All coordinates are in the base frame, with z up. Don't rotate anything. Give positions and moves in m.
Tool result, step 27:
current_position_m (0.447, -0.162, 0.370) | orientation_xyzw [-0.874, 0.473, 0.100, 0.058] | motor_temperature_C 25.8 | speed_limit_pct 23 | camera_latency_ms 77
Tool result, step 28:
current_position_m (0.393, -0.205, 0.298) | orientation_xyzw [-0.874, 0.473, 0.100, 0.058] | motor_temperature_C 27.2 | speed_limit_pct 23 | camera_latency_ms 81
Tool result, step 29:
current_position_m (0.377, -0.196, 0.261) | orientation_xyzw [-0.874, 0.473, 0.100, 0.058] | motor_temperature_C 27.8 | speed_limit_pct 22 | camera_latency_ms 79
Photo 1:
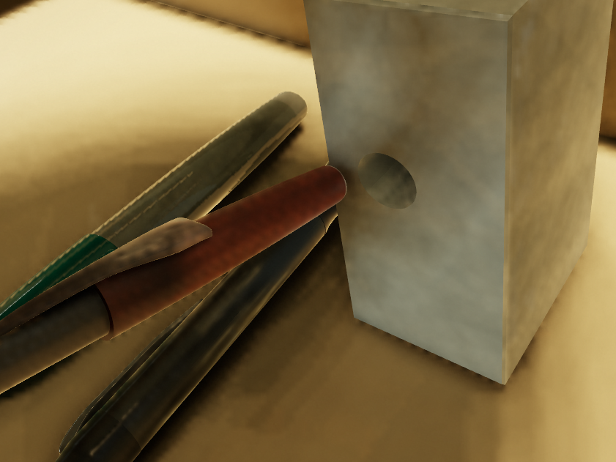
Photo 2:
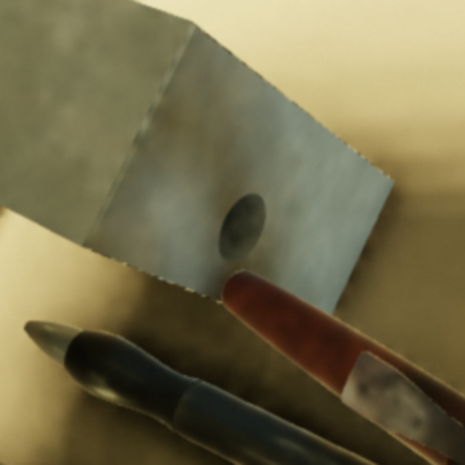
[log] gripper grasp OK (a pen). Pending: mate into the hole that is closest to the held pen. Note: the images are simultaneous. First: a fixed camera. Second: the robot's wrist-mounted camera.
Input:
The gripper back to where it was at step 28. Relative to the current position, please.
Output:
(0.016, -0.009, 0.037)
